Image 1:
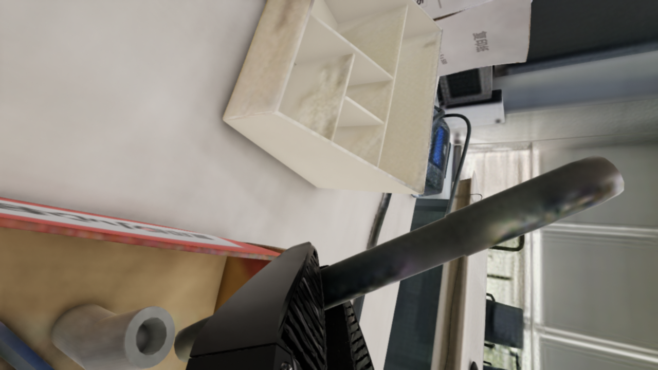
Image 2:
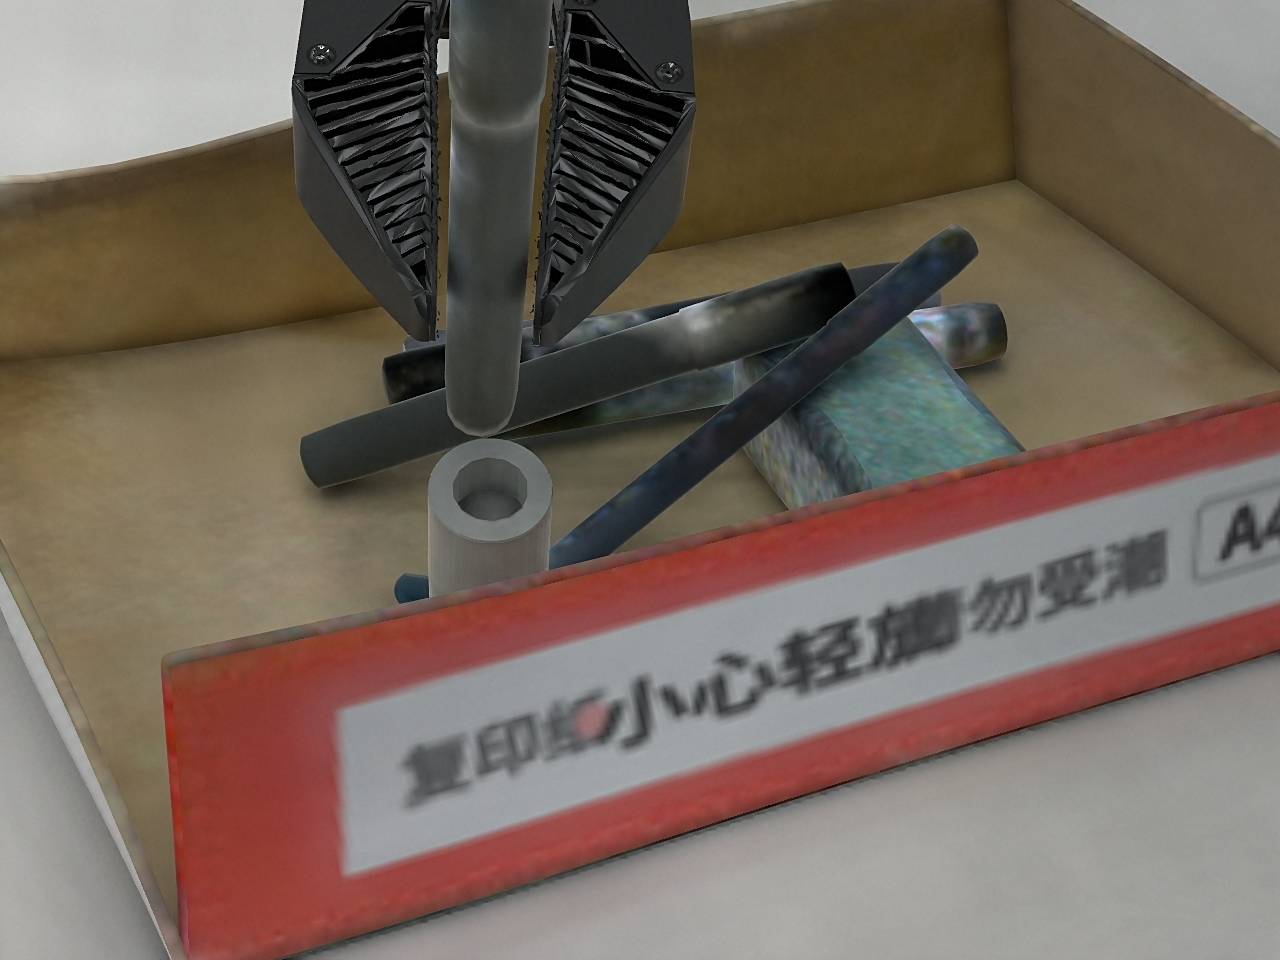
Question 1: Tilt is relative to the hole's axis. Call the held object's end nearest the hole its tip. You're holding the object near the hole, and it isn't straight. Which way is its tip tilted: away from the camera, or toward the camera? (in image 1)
toward
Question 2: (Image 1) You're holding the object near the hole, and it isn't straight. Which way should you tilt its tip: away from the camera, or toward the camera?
away
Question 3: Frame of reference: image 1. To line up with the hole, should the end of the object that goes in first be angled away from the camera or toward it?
away
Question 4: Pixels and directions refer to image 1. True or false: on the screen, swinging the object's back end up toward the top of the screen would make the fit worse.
True
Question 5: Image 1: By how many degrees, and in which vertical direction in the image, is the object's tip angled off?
8.7° down
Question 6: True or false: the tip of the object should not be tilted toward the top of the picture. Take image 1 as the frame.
False
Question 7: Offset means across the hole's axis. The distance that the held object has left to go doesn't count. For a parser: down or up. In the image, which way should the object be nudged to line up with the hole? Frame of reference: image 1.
up
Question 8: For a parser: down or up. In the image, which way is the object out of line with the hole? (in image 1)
down
